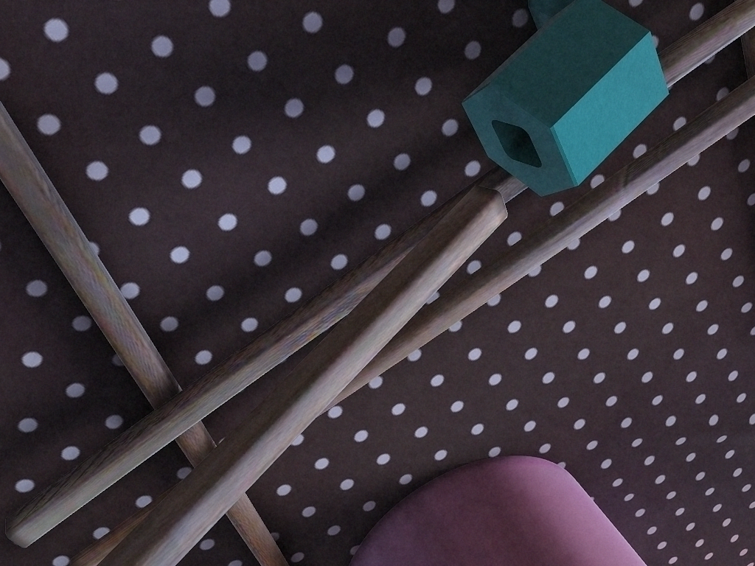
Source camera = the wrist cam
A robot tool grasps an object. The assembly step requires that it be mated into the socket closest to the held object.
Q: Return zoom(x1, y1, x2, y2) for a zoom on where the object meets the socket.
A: zoom(380, 110, 630, 360)
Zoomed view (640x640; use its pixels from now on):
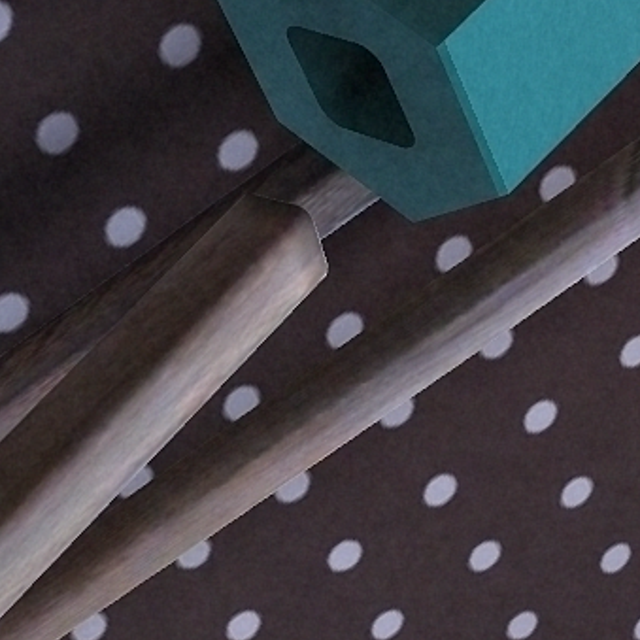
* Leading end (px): [288, 231]
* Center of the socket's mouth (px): [350, 87]
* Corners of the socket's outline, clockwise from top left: [278, 20], [375, 48], [422, 154], [327, 122]
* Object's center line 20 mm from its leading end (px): [107, 414]
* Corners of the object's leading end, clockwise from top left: [241, 186], [313, 204], [335, 276], [264, 256]
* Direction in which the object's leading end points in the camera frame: [0.65, -0.65, 0.40]
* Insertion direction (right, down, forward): [0.70, -0.68, 0.21]
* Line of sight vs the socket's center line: 65°
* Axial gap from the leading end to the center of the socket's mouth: 11.1 mm
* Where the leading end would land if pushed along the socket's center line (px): [393, 127]
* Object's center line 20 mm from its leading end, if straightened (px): [90, 426]
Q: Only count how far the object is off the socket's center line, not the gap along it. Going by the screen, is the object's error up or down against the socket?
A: The error is down on the screen.
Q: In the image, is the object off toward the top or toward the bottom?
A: Bottom
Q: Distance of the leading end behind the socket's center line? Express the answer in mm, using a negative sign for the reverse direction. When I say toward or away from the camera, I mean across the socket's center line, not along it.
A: -0.4
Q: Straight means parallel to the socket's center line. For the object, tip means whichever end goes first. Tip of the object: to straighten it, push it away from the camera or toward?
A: Toward
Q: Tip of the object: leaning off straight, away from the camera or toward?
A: Away
